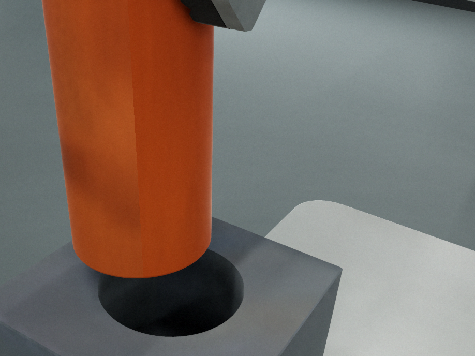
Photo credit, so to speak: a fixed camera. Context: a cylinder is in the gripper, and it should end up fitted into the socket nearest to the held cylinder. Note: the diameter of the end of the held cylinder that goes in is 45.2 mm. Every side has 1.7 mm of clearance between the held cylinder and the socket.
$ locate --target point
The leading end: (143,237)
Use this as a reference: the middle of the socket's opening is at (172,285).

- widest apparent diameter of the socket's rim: 146 px
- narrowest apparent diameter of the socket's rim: 94 px
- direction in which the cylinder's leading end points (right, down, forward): [-0.03, 0.87, 0.49]
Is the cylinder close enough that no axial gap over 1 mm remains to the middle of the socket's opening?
no
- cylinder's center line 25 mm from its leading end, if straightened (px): (144,171)
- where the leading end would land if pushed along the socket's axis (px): (142,273)
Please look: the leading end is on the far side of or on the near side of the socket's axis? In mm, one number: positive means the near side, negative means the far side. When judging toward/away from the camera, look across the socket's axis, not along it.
-6.0
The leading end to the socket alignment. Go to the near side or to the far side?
near side
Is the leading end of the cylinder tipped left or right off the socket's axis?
right
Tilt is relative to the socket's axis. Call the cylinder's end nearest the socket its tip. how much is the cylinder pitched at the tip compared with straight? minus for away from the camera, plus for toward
+2°
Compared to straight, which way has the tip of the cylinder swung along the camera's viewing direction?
Toward the camera
